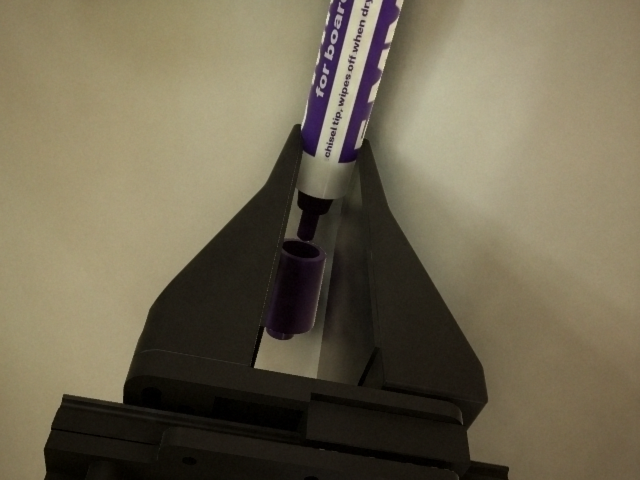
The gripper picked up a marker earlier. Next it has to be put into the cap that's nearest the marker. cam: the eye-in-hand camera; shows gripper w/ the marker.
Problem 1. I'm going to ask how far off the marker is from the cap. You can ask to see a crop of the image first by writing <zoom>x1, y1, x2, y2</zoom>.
<zoom>240, 130, 380, 270</zoom>
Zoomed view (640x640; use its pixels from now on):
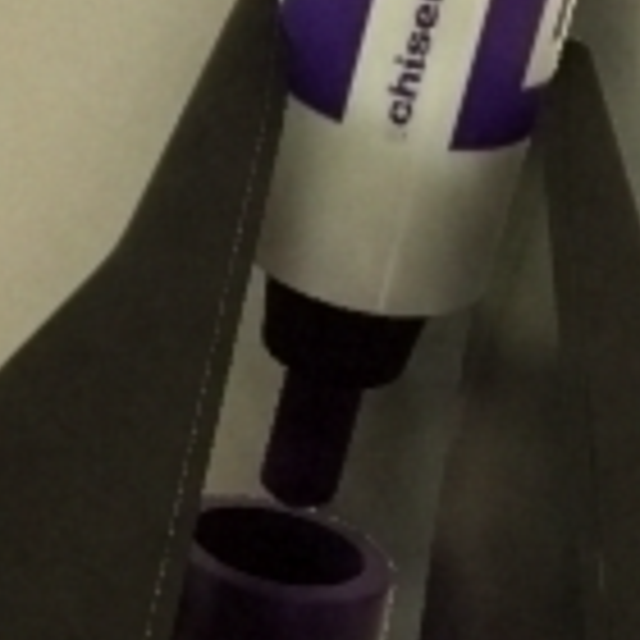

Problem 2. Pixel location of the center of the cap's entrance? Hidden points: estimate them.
(277, 545)

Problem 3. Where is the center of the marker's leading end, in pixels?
(291, 510)

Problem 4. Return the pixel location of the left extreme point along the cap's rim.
(189, 523)

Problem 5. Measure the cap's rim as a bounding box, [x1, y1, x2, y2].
[190, 505, 363, 586]

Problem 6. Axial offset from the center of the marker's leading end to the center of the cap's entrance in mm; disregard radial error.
1 mm

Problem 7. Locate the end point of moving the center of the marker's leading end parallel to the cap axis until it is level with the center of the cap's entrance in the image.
(287, 526)

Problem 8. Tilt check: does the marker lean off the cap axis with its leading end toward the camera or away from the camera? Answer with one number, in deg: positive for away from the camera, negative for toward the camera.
10

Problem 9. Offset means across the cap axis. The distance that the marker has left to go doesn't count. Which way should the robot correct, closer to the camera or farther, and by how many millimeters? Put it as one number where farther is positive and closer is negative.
-3 mm

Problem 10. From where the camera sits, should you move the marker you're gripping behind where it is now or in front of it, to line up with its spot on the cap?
In front

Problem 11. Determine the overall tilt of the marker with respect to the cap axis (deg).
10 deg
